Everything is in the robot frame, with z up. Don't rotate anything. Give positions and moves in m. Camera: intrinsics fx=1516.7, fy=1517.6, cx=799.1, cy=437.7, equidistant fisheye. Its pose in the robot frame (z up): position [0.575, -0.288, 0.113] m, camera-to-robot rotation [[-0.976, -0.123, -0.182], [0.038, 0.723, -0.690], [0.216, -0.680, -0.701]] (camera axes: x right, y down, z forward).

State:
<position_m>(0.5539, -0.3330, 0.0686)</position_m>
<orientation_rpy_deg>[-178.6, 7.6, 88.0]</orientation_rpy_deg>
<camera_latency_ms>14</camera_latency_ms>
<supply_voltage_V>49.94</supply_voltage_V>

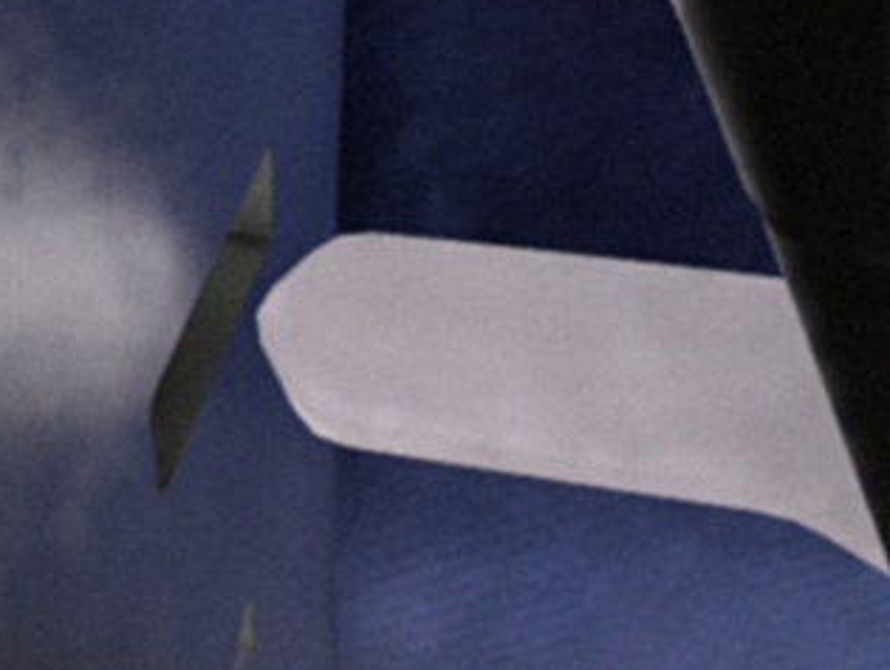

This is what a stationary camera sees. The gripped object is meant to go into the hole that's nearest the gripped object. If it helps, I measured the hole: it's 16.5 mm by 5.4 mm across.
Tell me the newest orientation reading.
[-178.6, 7.6, 88.0]
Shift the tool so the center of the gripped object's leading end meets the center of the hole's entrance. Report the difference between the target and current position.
(0.0022, -0.0006, -0.0001)
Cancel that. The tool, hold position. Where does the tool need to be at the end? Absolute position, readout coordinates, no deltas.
(0.5539, -0.3330, 0.0686)
